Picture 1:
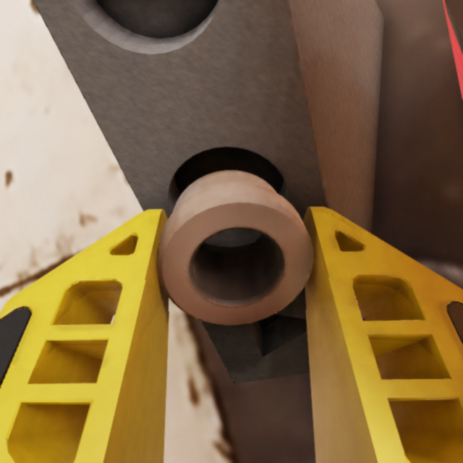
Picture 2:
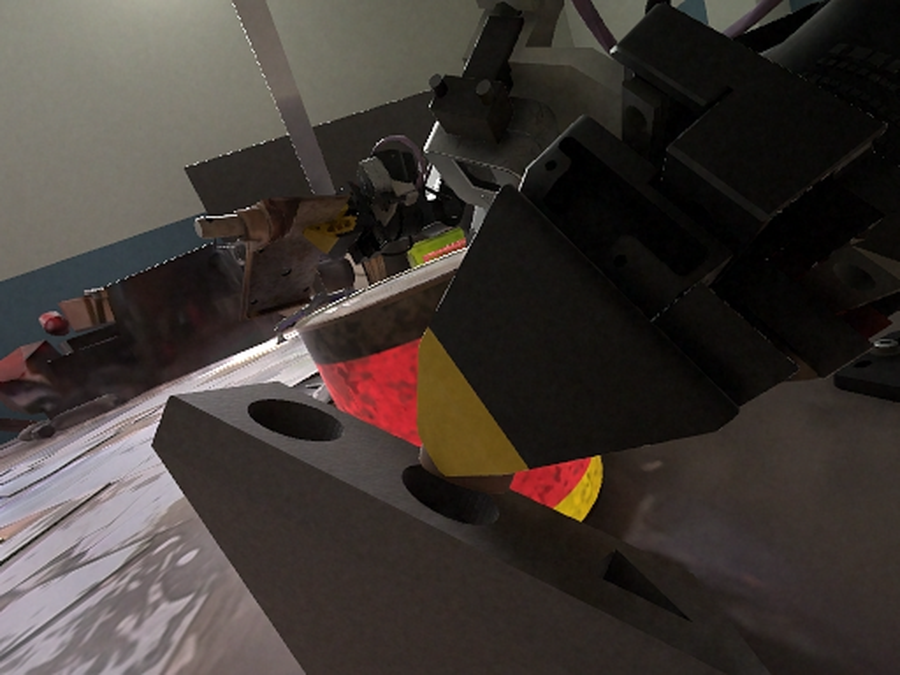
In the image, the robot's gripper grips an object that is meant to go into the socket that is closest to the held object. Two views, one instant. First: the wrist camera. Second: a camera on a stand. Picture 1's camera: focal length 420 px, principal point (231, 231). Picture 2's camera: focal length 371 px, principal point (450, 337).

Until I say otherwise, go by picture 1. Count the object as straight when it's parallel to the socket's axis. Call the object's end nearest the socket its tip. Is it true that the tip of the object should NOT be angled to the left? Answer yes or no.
yes
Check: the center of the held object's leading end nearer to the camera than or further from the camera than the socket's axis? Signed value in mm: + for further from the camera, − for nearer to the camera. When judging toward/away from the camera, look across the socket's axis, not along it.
1.8
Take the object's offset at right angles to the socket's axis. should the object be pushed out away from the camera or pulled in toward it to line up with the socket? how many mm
pulled in toward the camera, 1.8 mm
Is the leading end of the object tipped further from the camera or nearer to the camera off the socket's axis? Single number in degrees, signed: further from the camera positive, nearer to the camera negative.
8
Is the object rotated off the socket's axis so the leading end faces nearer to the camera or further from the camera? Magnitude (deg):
8° further
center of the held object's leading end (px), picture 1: (228, 220)
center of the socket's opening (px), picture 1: (228, 201)
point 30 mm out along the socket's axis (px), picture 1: (224, 278)
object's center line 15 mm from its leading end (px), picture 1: (234, 251)
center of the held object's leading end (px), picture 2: (462, 475)
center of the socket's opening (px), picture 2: (450, 491)
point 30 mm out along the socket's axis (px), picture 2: (484, 404)
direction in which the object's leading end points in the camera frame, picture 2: [-0.30, 0.95, -0.12]
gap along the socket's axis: 6.5 mm
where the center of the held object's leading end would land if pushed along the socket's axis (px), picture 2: (455, 494)
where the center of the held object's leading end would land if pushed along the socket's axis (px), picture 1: (228, 206)
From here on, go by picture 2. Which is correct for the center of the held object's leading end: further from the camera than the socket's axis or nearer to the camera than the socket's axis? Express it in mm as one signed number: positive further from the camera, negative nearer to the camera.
-0.4
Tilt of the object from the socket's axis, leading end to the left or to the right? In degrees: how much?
5° right
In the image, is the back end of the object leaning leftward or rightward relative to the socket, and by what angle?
Leftward, 5°
